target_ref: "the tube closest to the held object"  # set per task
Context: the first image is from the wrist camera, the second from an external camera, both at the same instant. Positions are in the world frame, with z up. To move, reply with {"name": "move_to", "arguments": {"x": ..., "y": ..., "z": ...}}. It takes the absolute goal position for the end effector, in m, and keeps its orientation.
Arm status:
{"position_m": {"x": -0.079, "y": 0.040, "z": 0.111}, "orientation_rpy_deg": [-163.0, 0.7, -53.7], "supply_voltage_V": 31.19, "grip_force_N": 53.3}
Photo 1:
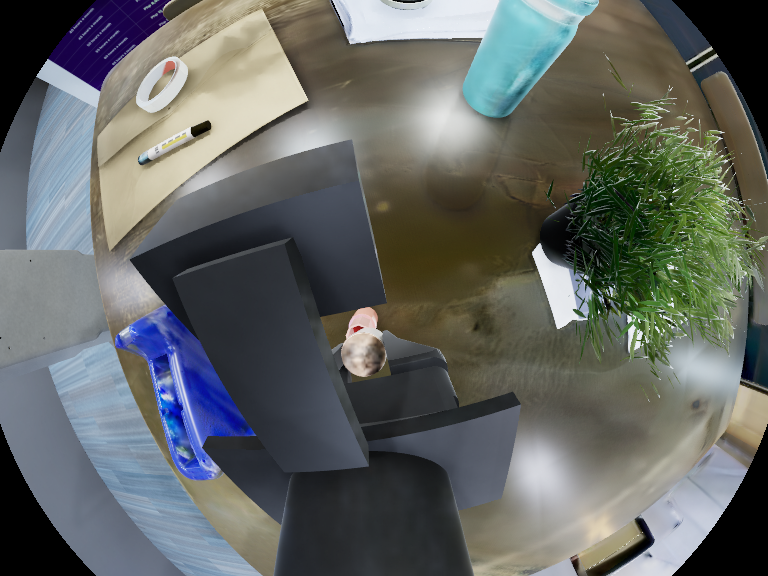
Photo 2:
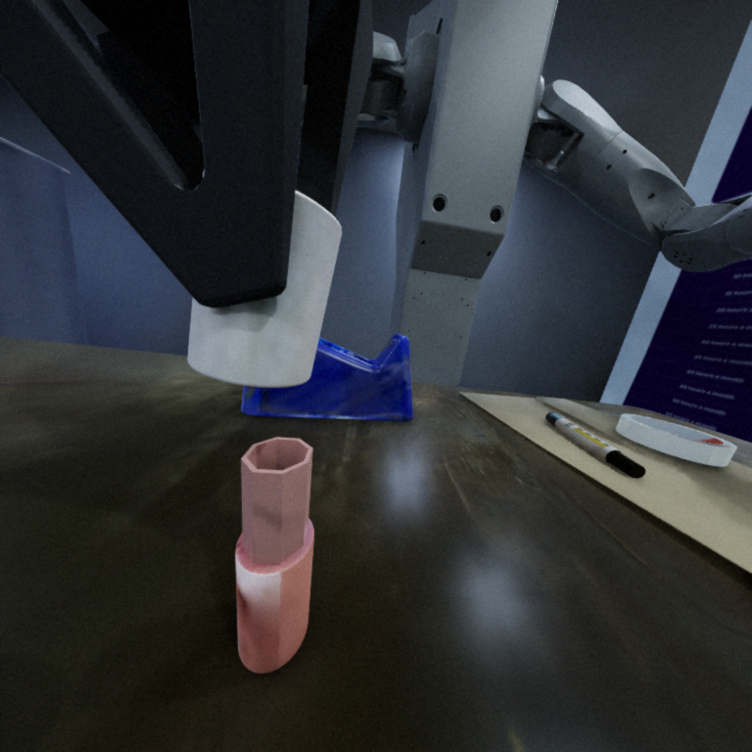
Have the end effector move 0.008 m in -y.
{"name": "move_to", "arguments": {"x": -0.079, "y": 0.032, "z": 0.111}}

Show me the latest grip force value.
53.3 N
